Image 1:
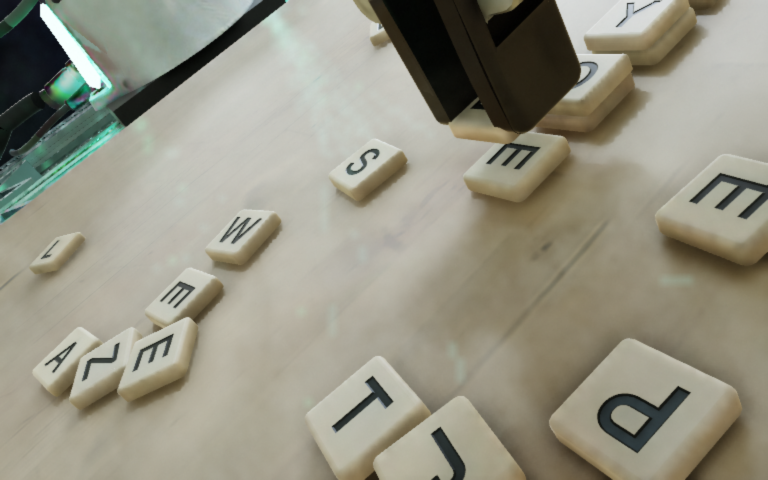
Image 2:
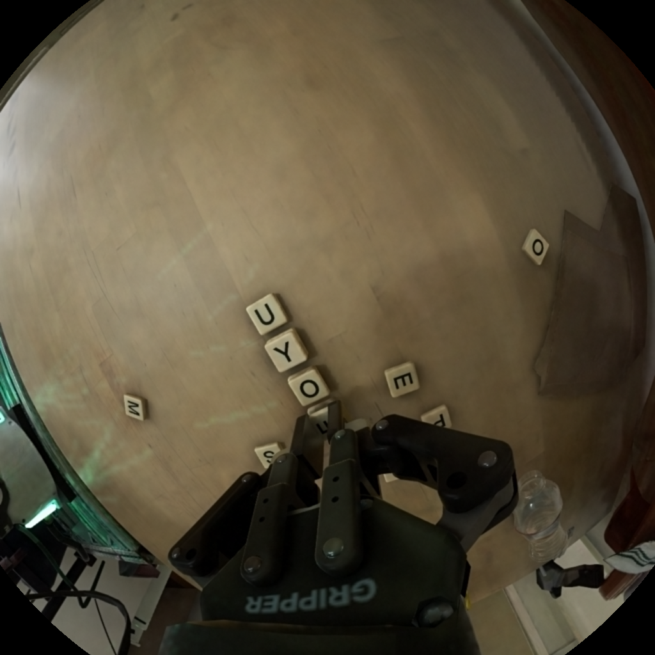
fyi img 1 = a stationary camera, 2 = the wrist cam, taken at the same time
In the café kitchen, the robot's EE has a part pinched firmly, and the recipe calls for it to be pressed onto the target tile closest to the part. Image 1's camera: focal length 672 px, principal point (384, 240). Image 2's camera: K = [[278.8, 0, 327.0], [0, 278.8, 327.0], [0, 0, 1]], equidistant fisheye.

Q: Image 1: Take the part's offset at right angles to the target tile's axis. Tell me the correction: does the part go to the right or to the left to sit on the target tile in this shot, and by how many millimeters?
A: To the left, 3.1 millimeters

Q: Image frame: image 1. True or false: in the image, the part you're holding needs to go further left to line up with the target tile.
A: True
